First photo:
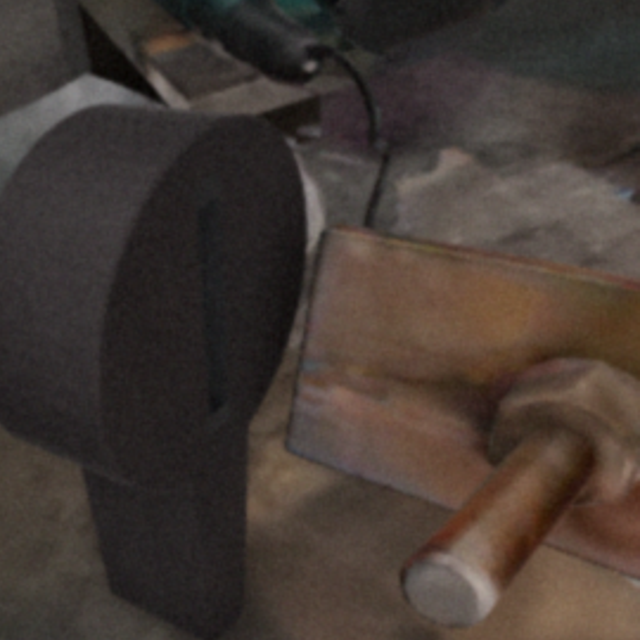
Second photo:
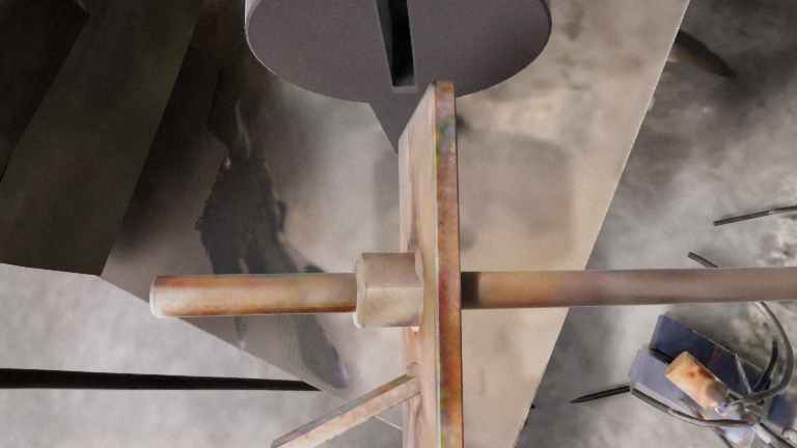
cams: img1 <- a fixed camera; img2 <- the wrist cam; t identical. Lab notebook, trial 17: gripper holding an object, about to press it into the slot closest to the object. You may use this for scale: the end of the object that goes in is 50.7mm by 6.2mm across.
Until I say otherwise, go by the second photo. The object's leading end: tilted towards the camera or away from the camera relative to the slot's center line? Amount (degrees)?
Towards, 2°

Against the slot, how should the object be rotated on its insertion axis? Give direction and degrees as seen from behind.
Anticlockwise 13°

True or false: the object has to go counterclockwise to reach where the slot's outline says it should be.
True.

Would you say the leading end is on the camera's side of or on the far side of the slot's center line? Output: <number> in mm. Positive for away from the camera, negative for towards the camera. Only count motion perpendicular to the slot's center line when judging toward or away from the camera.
5.8

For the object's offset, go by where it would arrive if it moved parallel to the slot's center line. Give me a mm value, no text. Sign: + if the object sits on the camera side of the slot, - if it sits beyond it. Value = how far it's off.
-5.8
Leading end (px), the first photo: (305, 341)
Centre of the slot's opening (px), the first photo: (214, 312)
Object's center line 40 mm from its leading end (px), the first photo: (524, 401)
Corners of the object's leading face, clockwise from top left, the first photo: (317, 227), (331, 221), (295, 442), (282, 452)
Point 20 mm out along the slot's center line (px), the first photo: (305, 334)
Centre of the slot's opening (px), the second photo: (398, 47)
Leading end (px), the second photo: (422, 113)
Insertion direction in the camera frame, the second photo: [-0.02, -0.98, 0.18]
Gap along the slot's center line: 17.1 mm
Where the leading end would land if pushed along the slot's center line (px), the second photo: (421, 56)
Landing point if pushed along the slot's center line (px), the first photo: (230, 322)

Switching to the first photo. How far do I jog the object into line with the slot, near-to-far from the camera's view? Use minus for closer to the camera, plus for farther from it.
-8.5 mm

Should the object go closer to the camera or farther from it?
Closer

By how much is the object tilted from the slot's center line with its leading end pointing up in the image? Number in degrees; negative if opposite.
1
